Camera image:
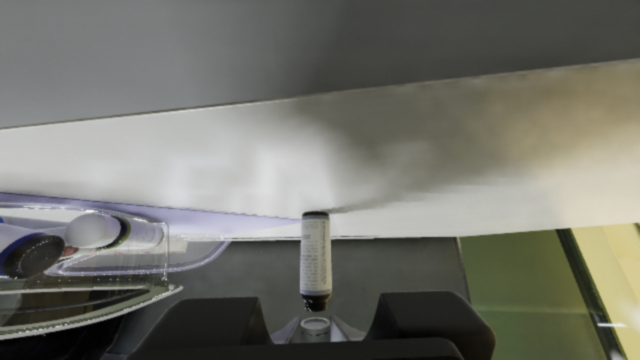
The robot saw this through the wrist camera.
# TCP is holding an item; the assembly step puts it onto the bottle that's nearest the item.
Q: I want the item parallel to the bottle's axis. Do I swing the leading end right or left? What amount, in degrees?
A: Right, 0.3°
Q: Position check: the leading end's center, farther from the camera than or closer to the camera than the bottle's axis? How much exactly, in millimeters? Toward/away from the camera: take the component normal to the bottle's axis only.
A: Hard to tell from this view: somewhere between 15.0 mm closer and 5.0 mm closer. A closer look or another angle would help.
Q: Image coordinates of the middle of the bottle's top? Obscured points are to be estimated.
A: [316, 308]
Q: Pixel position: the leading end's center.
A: [315, 322]
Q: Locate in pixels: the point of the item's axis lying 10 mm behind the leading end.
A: [315, 340]
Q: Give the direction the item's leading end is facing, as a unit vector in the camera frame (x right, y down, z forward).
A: [-0.01, -0.95, 0.31]
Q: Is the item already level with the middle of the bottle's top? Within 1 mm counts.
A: No
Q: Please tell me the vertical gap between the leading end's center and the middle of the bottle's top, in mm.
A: 7.0 mm
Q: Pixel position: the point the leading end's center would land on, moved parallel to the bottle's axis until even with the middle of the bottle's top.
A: [315, 310]
